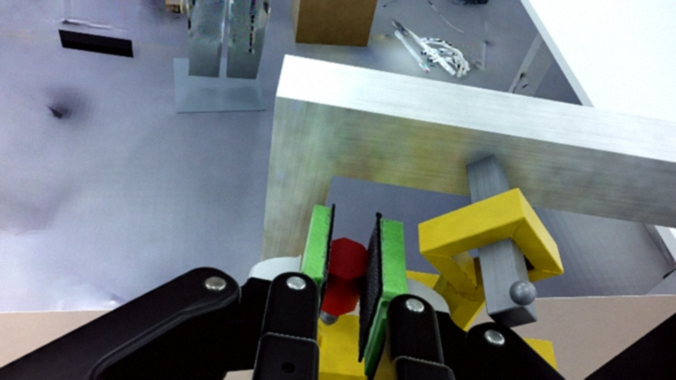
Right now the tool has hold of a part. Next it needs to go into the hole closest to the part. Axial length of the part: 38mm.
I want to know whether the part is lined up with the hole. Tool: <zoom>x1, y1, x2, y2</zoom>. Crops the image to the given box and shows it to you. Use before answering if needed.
<zoom>260, 250, 390, 380</zoom>
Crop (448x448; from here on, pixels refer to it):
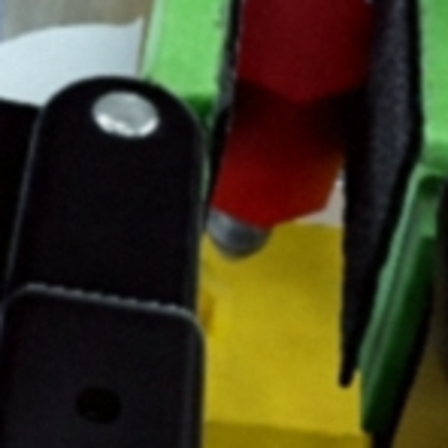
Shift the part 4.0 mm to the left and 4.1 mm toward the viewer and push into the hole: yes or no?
No. Swing the part's rear end 4° toward the viewer, pivoting on its leading end. Then make that move, and guide it straight in.
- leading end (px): x=232, y=247
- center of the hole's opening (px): x=175, y=305
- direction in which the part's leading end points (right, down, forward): [-0.17, 0.71, 0.69]
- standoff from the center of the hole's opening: 8.2 mm
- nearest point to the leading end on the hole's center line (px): x=185, y=270
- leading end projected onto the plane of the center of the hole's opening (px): x=221, y=282
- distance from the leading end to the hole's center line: 5.7 mm
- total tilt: 4°
